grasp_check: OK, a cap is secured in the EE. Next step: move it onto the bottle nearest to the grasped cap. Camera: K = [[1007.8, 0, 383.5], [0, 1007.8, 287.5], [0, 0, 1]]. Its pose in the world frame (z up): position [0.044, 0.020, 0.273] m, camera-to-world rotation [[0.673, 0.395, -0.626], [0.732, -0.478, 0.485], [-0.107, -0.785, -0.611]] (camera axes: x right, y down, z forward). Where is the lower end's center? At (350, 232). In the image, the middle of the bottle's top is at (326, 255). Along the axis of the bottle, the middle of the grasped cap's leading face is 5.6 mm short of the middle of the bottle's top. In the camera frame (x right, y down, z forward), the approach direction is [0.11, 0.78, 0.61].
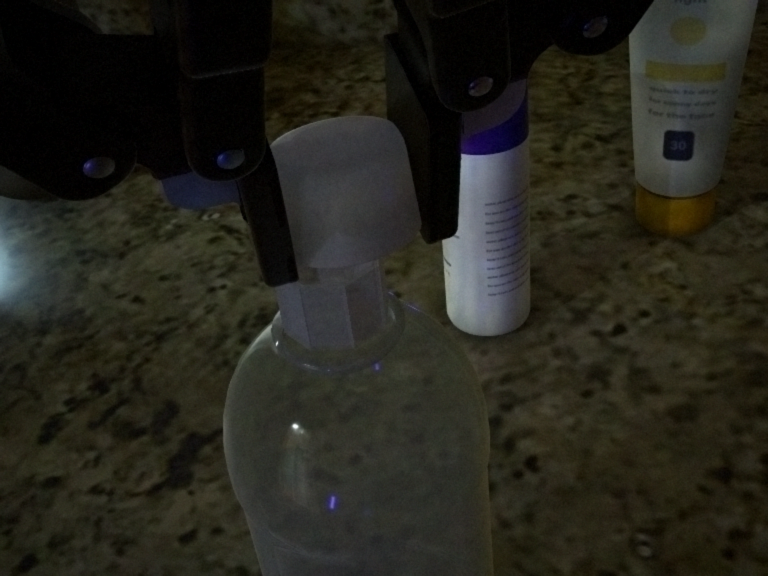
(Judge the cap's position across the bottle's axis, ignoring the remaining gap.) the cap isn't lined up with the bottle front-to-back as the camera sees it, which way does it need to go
back, away from the camera
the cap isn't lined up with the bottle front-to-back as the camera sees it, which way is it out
forward, toward the camera
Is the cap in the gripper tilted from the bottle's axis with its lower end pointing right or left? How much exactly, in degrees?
right, 3°
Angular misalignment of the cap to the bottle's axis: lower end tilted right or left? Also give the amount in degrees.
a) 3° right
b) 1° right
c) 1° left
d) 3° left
a
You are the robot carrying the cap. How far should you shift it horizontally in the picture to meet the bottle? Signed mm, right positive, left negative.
-5 mm
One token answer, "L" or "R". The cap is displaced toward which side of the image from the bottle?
R
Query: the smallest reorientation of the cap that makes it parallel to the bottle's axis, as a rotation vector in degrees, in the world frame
[3, 8, 0]
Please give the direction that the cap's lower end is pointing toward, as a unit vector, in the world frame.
[0.14, -0.05, -0.99]
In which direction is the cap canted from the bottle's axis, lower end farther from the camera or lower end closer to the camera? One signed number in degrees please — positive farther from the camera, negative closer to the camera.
-8
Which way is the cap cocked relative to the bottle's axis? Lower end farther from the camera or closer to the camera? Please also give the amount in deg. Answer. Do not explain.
closer, 8°
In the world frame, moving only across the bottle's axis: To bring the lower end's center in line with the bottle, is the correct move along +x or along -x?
-x
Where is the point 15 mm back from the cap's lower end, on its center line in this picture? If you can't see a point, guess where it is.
(335, 161)
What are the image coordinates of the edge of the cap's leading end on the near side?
(356, 266)
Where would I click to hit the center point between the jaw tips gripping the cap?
(348, 226)
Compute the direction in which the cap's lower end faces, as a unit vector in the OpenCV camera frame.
[0.17, 0.86, 0.49]
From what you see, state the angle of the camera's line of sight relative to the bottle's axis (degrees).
55°
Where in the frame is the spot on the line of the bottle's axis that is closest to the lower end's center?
(322, 231)
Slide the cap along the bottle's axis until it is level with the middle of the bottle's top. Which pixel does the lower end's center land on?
(354, 256)
